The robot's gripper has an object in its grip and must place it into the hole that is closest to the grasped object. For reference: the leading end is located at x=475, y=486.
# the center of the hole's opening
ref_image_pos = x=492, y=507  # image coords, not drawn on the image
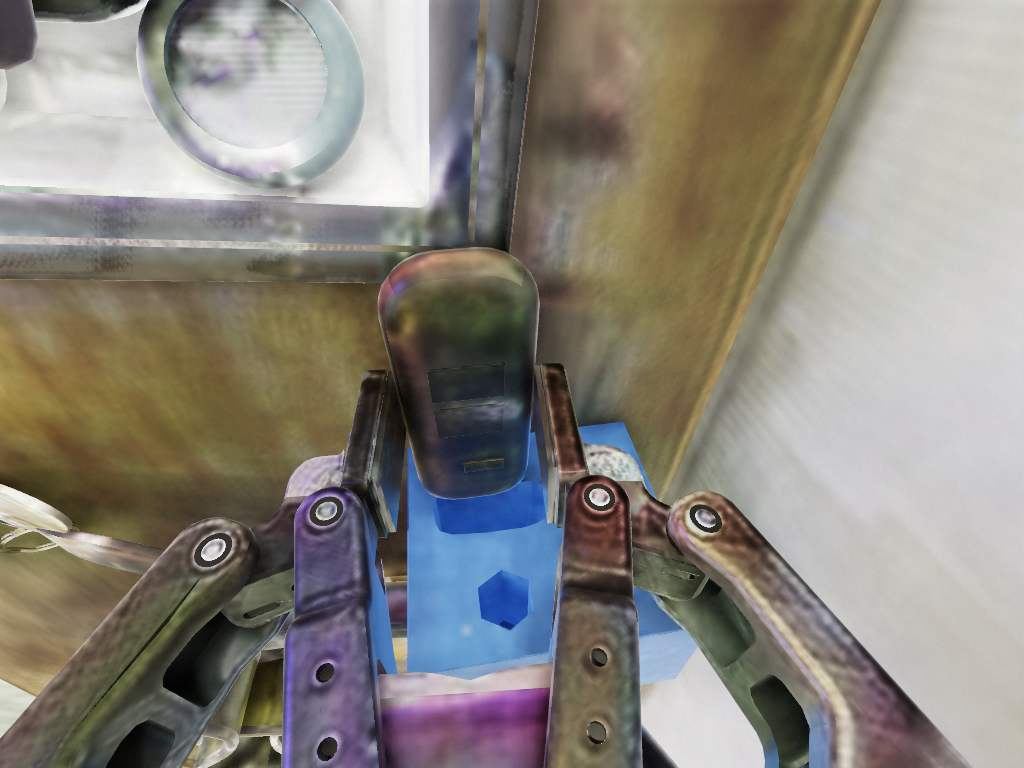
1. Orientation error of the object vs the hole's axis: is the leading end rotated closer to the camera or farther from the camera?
Farther
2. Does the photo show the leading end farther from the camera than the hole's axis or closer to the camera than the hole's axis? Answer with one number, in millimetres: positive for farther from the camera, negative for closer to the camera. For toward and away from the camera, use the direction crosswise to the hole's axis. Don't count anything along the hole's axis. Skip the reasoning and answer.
7.1
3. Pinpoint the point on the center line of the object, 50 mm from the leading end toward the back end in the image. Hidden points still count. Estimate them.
x=466, y=394
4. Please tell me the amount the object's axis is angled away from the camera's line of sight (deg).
29 degrees
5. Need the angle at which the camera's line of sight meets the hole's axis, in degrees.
33 degrees
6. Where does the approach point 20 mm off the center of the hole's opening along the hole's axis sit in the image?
x=490, y=472
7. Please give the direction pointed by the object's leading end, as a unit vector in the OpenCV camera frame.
[-0.01, 0.66, 0.75]
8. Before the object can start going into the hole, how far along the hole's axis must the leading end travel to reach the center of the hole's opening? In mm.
3.1 mm
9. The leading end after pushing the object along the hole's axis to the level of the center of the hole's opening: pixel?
x=475, y=491
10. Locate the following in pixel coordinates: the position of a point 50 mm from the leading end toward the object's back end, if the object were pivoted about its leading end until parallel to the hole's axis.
x=464, y=380
